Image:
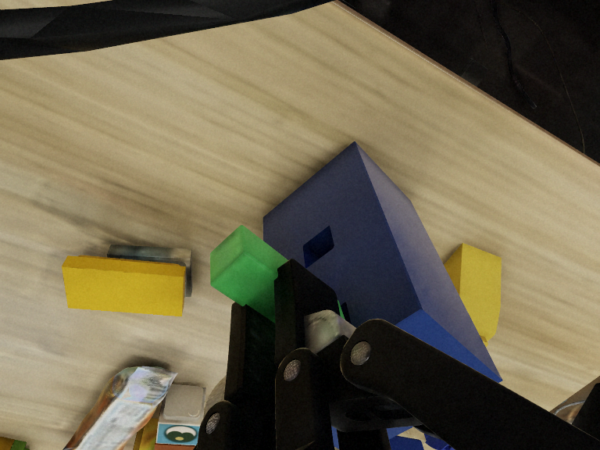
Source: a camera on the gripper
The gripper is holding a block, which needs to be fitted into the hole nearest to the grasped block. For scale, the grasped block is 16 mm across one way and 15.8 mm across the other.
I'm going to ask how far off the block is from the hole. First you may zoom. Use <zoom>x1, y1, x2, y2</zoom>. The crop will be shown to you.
<zoom>200, 210, 390, 400</zoom>
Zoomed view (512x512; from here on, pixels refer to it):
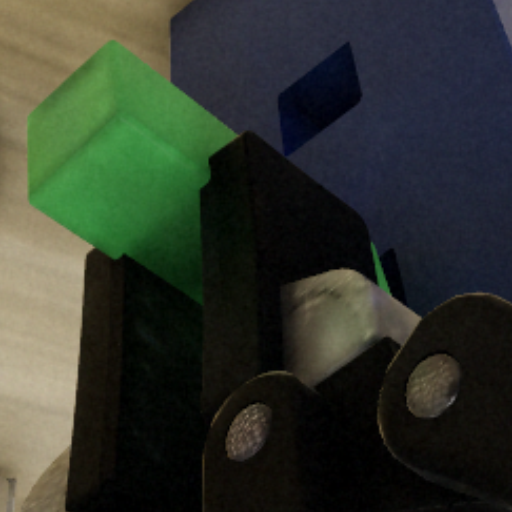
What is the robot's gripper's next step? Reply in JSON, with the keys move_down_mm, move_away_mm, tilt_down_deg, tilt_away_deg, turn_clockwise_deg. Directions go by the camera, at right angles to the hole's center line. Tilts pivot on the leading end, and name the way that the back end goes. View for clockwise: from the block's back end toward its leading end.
{"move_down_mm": -0.1, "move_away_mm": 0.4, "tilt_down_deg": 0, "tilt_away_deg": 0, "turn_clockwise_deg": 5}
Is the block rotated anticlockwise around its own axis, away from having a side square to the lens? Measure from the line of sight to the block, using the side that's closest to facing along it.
No
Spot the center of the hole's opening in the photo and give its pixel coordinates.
x=355, y=323
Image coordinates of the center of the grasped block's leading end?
x=346, y=317
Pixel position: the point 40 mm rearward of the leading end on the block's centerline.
x=125, y=159
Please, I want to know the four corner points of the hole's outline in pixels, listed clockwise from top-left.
x=302, y=308, x=394, y=245, x=415, y=340, x=314, y=405
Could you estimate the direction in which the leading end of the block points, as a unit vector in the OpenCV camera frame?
[0.67, 0.57, 0.47]
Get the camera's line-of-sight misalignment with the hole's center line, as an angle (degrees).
51°
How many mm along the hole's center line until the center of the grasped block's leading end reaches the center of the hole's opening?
2.2 mm
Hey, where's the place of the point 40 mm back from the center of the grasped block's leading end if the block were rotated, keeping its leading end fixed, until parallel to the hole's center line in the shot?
x=125, y=157
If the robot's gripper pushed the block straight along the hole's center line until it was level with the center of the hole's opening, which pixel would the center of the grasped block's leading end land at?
x=357, y=325
